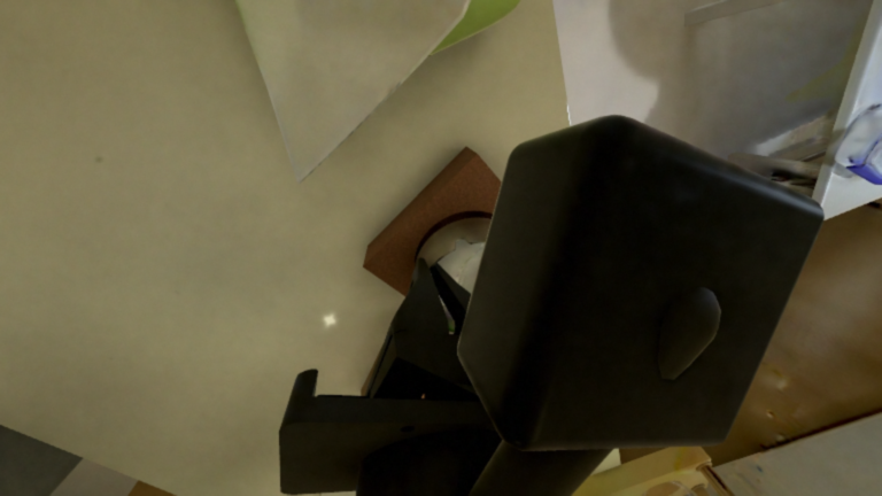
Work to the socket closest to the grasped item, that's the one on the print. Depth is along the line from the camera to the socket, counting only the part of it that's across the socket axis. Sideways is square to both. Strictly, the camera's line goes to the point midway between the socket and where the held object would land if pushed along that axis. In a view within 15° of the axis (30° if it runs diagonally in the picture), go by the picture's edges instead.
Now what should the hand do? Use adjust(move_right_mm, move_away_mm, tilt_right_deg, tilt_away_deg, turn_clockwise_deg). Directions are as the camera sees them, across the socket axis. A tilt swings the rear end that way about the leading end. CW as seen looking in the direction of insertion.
adjust(0.5, 0.4, 1, -5, 0)
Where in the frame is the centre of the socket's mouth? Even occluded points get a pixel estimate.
(468, 261)
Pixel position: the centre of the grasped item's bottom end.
(469, 265)
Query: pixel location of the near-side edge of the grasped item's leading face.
(451, 222)
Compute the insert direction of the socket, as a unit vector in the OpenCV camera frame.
[-0.13, -0.47, 0.87]
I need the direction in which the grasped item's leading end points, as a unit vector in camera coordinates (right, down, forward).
[-0.14, -0.55, 0.83]
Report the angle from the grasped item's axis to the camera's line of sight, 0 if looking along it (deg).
40°
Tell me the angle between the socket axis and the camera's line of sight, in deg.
34°
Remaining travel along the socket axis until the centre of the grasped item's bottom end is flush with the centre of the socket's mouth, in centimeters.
0.5 cm
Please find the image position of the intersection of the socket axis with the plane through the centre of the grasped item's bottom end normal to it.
(470, 265)
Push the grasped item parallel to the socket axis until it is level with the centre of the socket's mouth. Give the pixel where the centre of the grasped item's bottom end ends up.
(467, 261)
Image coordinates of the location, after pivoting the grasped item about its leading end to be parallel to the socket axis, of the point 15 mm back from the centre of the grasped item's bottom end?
(474, 276)
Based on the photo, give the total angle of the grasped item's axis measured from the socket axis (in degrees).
5°
